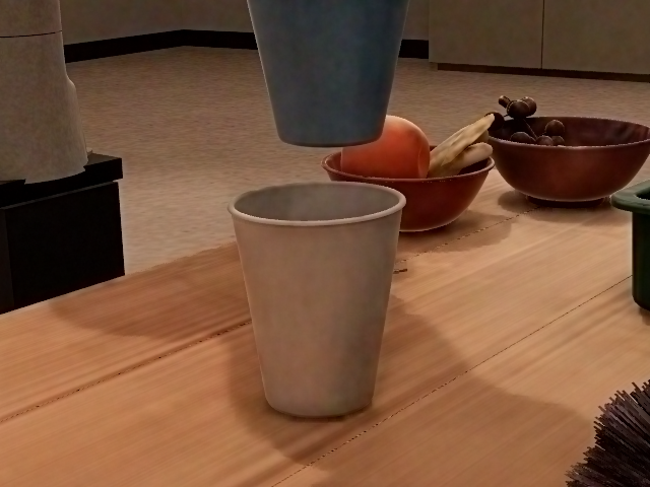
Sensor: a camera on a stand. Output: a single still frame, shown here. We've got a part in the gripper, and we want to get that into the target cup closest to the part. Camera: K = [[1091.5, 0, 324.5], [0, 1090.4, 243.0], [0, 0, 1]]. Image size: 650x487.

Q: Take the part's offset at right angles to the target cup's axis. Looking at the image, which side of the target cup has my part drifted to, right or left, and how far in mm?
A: Right, 7.3 mm
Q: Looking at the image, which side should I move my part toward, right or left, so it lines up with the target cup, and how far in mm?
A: Left, 7.3 mm
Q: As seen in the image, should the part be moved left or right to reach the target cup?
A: Left
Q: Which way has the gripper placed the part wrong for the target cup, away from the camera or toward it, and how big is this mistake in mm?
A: Toward the camera, 12.2 mm.
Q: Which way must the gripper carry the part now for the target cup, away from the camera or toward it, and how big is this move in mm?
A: Away from the camera, 12.2 mm.
